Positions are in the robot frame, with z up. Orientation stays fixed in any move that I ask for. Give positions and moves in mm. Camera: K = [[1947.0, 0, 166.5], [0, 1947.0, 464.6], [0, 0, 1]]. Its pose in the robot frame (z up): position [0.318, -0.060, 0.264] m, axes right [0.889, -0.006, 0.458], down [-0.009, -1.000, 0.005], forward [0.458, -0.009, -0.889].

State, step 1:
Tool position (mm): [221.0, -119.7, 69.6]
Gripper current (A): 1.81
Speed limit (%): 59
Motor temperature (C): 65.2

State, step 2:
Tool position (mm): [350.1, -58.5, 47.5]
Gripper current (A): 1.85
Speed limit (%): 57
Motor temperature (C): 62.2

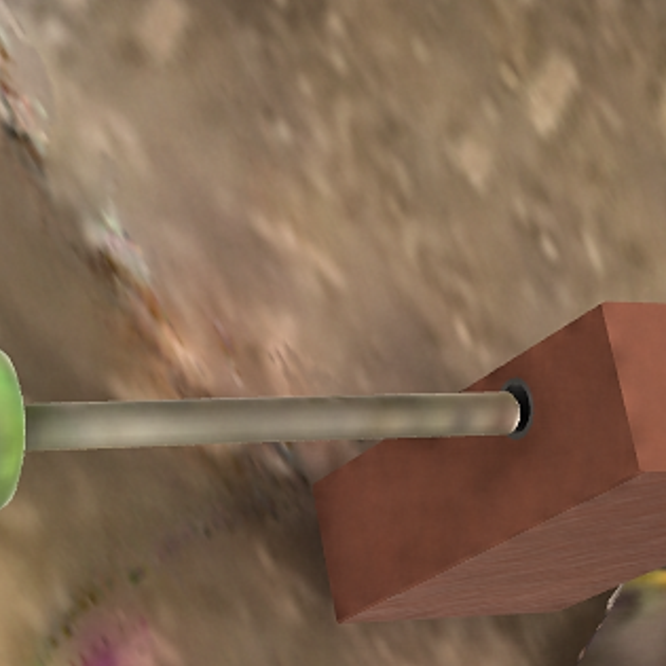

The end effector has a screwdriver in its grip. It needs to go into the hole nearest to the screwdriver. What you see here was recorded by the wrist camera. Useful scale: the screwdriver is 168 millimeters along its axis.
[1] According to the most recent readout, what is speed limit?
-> 57%
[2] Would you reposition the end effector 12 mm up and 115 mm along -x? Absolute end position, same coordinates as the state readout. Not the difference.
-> [235.1, -58.5, 59.5]
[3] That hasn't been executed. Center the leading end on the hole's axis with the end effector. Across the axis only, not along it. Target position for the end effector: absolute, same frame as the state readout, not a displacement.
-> [350.1, -57.7, 41.4]
